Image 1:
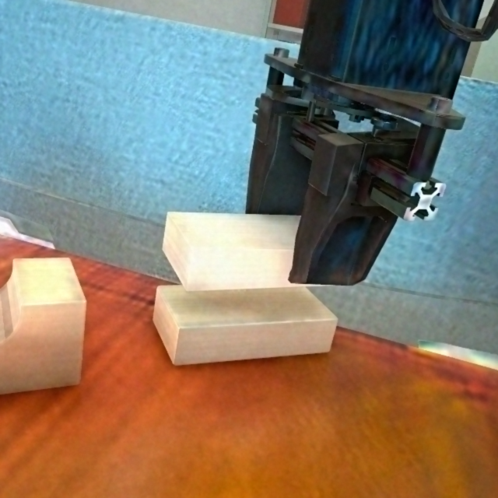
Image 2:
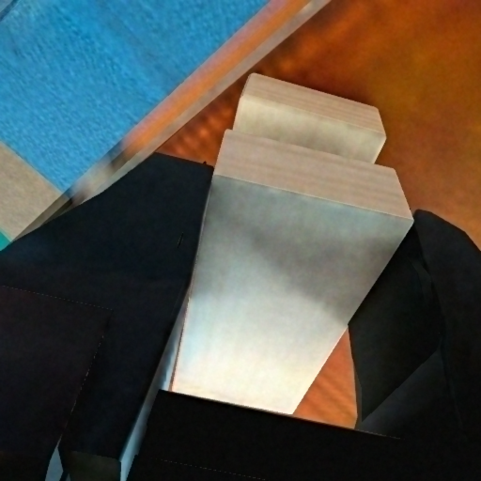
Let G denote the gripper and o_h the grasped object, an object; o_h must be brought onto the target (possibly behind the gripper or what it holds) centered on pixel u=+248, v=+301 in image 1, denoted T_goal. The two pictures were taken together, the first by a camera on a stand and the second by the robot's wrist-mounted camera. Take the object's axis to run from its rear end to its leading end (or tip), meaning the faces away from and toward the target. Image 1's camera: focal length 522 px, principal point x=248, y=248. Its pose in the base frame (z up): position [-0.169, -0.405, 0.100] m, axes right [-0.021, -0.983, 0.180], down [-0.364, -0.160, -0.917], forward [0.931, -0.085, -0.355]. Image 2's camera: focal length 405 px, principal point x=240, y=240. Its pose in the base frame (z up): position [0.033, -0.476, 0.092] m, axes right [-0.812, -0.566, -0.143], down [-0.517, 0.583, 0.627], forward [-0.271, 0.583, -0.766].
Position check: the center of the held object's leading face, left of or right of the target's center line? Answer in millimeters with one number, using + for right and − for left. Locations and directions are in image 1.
0.0
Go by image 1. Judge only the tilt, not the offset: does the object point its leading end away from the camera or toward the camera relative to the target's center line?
Away
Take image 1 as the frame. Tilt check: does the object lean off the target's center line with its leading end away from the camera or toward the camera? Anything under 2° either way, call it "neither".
Away
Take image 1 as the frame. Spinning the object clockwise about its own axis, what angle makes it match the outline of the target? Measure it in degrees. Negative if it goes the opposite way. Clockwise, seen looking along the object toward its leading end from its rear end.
+1
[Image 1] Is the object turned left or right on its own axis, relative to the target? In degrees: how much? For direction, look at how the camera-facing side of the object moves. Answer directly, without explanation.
Right, 1°
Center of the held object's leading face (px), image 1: x=255, y=267
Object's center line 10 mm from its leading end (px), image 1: x=261, y=242
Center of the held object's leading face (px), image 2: x=266, y=272
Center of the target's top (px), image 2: x=272, y=233
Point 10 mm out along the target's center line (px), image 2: x=268, y=261
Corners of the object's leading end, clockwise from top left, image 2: x=225, y=127, x=395, y=168, x=292, y=362, x=183, y=340
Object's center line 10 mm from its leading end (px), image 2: x=264, y=309
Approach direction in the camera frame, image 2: [0.14, -0.63, 0.77]
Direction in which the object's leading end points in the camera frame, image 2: [0.09, -0.65, 0.76]
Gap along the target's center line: 13.8 mm
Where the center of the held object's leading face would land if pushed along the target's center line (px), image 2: x=272, y=233
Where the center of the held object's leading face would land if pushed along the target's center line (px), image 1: x=248, y=301
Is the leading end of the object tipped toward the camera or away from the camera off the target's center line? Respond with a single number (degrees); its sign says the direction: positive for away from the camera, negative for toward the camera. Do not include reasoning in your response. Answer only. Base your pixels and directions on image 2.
-1
